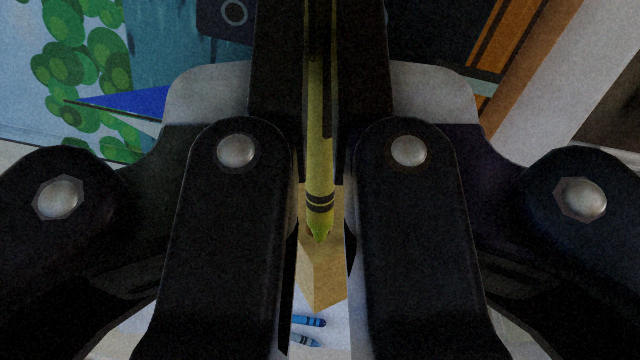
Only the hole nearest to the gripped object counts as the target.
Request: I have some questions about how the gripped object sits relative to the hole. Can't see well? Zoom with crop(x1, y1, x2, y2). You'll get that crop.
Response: crop(230, 180, 370, 320)
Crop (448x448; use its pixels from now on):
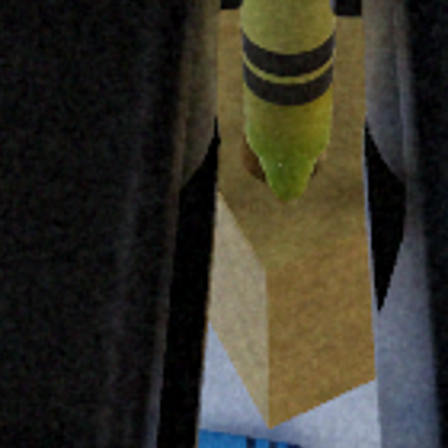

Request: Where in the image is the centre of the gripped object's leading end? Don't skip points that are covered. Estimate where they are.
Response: (287, 192)

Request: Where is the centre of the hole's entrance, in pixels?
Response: (283, 151)

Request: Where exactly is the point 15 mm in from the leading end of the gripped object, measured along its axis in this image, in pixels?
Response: (288, 90)

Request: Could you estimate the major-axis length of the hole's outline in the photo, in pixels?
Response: 85

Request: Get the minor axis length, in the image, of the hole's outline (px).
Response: 66

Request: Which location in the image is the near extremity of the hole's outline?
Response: (282, 185)

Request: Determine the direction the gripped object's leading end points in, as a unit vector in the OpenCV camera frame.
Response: [0.00, 0.71, 0.70]

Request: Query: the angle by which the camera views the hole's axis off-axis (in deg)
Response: 40

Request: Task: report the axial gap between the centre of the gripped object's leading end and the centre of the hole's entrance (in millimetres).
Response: 2.3

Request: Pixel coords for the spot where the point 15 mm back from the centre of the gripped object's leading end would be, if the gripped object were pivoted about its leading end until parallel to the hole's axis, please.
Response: (288, 89)

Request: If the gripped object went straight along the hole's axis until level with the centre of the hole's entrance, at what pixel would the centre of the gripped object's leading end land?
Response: (287, 207)

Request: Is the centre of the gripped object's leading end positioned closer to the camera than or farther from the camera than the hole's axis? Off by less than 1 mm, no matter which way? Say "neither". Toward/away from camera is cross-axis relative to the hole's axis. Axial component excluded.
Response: closer

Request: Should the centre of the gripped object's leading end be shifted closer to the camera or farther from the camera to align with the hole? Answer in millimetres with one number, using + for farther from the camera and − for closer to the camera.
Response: 7.0

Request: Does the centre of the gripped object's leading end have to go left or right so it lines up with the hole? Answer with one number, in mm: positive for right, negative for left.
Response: -0.5

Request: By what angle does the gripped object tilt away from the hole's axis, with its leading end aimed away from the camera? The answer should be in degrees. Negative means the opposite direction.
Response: 1

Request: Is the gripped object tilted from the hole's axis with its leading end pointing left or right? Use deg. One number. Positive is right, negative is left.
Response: 0

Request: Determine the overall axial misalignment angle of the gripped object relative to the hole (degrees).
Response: 1
